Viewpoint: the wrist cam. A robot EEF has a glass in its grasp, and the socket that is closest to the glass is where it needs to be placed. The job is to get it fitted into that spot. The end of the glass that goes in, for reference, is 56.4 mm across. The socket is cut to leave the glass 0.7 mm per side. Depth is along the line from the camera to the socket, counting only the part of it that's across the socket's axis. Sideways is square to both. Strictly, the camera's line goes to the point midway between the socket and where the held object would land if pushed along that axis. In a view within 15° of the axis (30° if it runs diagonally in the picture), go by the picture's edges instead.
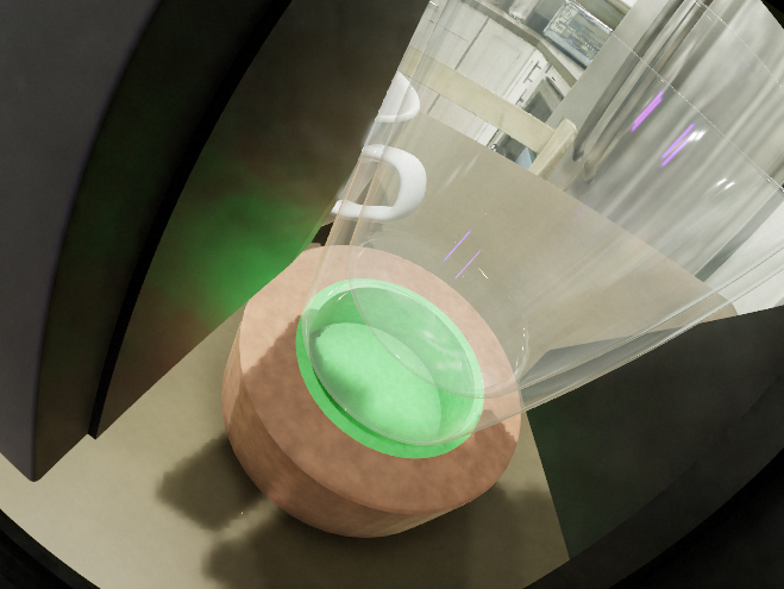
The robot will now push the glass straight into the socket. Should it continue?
No. Swing the glass's top 3 degrees left and 4 degrees towards the camera, pivoting on its lower end. Move the glass 1.6 mm right and 22.5 mm away from the camera. Then slide it straight in.

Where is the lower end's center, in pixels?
[398, 349]

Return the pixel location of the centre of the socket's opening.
[397, 359]

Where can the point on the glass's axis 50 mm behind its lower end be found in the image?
[544, 195]

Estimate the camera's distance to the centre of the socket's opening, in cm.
14.1 cm

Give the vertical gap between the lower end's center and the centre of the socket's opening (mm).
27.3 mm

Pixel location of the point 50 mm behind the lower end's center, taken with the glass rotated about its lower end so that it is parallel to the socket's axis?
[531, 191]

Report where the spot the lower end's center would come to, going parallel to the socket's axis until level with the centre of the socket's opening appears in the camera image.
[354, 400]
